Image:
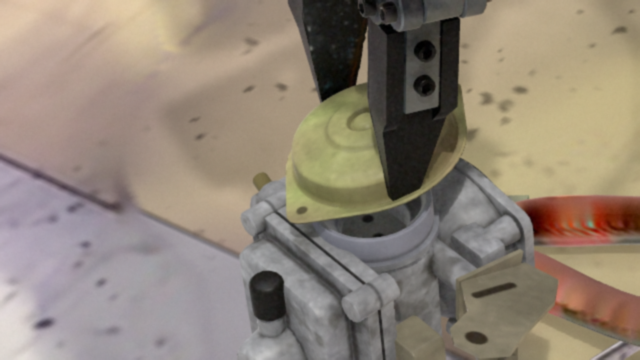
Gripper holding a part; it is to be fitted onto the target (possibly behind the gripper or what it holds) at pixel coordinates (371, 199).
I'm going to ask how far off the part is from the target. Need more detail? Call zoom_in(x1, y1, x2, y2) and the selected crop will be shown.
zoom_in(230, 60, 530, 360)
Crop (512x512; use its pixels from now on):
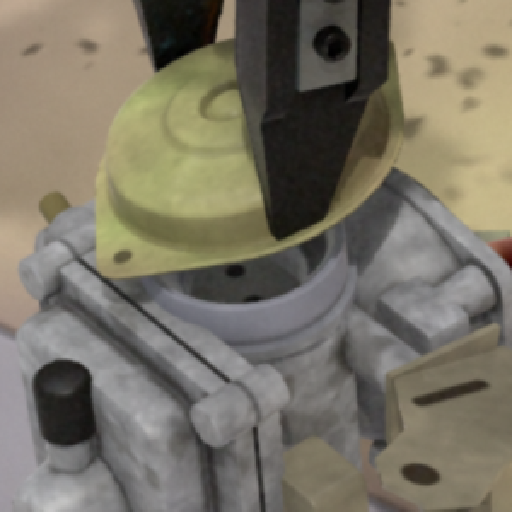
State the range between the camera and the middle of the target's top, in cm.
52.3 cm
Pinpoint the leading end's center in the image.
(249, 156)
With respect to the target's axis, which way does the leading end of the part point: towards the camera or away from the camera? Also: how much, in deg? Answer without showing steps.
1 deg towards
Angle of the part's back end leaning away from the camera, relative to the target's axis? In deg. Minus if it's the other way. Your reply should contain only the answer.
1
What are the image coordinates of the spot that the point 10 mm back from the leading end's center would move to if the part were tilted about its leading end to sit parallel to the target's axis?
(244, 108)
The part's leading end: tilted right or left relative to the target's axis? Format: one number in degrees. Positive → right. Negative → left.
11
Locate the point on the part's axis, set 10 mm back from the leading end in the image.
(232, 109)
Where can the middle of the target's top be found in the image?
(240, 238)
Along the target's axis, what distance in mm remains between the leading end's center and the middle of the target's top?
9.5 mm
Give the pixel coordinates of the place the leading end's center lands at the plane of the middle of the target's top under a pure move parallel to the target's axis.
(253, 200)
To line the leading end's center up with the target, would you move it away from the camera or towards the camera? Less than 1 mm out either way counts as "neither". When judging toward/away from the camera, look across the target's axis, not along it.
Towards
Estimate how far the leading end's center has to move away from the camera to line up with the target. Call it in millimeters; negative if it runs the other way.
-9.3
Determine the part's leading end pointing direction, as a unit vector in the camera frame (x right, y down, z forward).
[0.29, 0.74, 0.61]
